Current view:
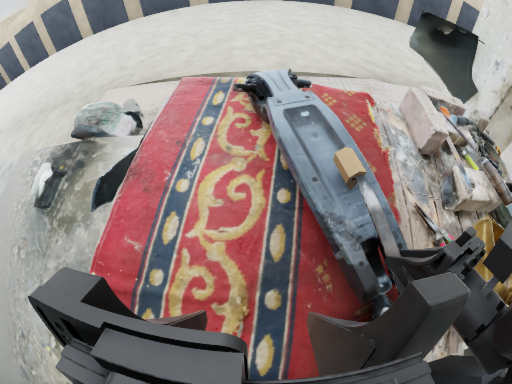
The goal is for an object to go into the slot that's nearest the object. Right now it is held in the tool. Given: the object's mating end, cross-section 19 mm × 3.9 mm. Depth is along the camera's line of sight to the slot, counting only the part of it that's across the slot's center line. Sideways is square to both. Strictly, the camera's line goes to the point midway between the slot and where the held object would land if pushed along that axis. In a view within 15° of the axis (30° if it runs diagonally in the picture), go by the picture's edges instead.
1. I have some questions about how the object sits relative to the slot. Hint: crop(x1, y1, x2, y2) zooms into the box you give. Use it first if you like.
crop(330, 140, 430, 240)
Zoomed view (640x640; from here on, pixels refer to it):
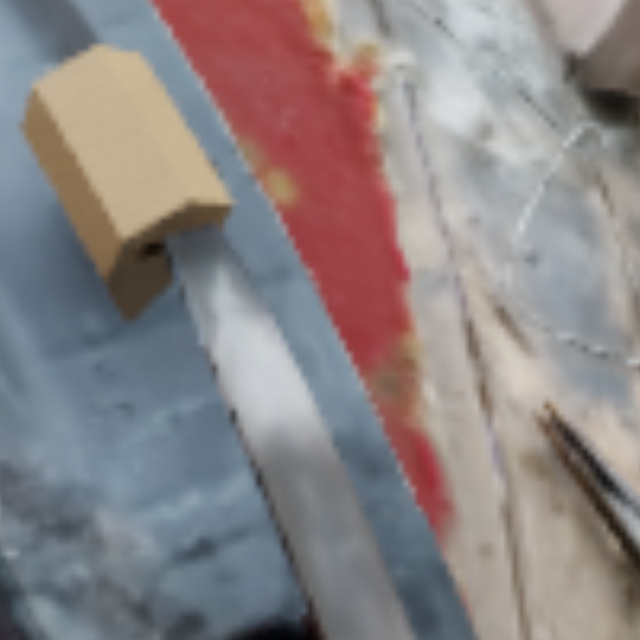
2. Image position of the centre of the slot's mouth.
(169, 244)
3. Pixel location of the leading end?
(187, 231)
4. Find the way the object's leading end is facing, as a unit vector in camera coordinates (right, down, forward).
[-0.26, -0.87, 0.41]
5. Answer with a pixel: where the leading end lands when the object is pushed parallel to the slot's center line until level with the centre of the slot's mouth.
(186, 228)
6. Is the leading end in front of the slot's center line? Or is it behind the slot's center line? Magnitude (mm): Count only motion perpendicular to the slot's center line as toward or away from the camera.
Unclear from this view: somewhere between 12.0 mm in front and 4.0 mm behind. I'd look again from closer, or from another side.
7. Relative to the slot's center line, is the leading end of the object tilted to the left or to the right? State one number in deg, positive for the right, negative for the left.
+3.4
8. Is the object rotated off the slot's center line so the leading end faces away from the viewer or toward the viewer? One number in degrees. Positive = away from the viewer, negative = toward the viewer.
-4.1
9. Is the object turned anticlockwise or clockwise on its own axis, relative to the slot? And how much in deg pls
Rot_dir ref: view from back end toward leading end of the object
Unclear from this view: somewhere between 27.0° clockwise and 11.0° anticlockwise. I'd look again from closer, or from another side.
